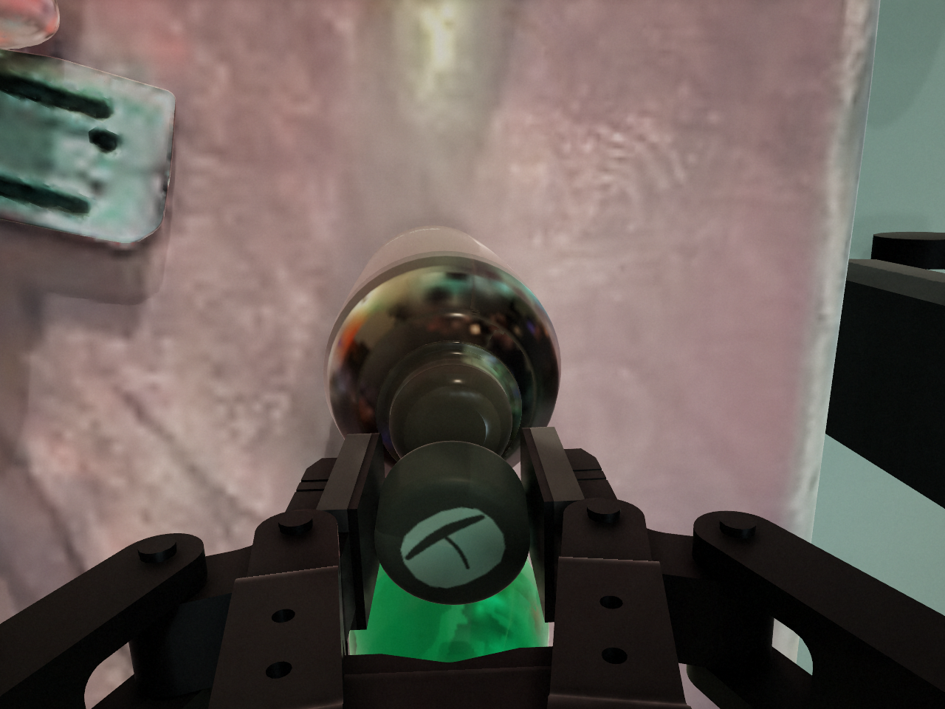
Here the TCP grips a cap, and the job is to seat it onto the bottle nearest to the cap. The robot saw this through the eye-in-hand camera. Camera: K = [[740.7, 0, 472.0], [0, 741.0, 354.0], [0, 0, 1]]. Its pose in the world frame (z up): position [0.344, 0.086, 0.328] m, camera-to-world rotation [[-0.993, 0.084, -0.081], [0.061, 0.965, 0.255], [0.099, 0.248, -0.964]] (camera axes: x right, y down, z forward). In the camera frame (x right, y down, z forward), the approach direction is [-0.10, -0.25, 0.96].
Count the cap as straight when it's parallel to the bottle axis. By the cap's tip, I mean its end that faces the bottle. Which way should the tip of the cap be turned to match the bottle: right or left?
Left
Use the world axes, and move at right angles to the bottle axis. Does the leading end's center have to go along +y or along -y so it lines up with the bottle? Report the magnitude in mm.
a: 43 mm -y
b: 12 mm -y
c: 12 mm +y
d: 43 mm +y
b
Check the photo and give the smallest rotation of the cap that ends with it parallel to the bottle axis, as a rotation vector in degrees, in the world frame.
[9, -4, 0]
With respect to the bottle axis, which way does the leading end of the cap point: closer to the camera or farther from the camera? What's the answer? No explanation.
Closer
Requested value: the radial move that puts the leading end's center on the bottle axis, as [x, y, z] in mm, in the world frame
[-1.1, -12.3, 0.0]
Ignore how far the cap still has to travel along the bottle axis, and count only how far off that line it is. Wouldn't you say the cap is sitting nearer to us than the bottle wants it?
No
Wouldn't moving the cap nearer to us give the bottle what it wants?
Yes
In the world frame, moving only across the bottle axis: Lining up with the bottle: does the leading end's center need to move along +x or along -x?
-x
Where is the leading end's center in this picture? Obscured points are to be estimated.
(453, 500)
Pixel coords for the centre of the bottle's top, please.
(453, 434)
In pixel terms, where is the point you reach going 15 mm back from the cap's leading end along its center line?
(454, 547)
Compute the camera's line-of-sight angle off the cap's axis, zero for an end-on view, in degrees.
34°
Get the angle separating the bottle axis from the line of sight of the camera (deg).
21°
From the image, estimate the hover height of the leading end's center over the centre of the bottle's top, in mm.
5 mm
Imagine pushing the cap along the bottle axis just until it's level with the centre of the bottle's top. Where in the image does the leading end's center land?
(451, 489)
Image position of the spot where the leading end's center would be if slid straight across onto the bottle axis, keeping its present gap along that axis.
(454, 442)
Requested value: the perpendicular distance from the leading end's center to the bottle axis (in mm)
12 mm
